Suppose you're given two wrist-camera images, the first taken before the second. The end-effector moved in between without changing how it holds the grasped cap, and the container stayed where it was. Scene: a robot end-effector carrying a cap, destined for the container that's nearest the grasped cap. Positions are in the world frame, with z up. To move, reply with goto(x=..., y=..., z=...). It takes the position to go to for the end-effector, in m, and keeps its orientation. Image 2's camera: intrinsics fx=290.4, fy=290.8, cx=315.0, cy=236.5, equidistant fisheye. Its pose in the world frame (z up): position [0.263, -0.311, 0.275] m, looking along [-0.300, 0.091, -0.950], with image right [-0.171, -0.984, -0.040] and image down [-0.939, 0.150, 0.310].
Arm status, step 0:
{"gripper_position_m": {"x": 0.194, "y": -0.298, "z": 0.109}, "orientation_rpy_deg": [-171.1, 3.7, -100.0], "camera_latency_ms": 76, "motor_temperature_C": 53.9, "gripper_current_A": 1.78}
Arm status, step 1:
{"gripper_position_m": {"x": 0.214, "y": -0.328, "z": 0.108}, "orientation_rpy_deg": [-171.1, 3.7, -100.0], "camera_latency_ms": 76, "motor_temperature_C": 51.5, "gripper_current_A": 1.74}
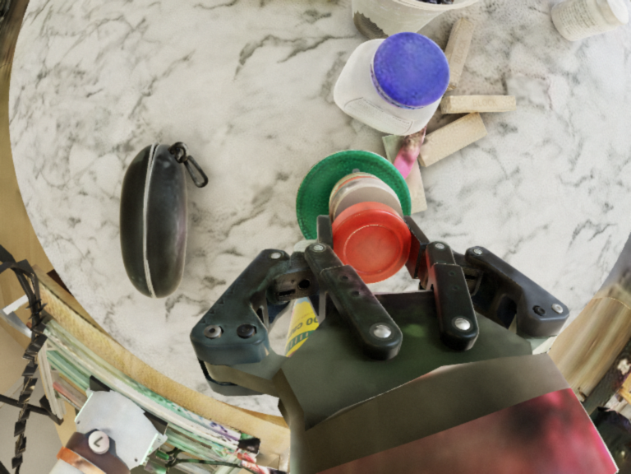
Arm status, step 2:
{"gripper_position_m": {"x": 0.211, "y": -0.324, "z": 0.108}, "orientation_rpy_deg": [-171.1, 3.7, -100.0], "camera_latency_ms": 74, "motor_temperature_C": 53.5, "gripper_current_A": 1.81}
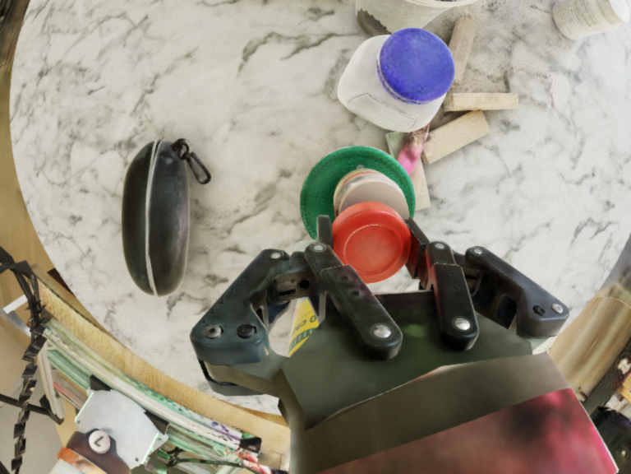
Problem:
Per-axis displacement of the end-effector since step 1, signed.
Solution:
{"x": -0.003, "y": 0.004, "z": 0.000}
